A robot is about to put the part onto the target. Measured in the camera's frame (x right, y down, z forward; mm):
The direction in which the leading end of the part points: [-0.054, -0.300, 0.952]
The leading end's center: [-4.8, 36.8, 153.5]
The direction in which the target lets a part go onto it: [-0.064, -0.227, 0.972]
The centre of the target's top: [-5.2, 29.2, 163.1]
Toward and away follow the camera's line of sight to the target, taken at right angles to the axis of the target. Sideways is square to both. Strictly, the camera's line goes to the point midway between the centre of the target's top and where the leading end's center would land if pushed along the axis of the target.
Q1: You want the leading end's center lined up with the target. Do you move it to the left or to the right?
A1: Right
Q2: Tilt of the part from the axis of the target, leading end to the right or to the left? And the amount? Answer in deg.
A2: 1° right
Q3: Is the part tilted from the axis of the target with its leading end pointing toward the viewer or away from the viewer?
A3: Toward
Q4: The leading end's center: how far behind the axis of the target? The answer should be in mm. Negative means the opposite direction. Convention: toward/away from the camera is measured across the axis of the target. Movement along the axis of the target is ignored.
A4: +5.2
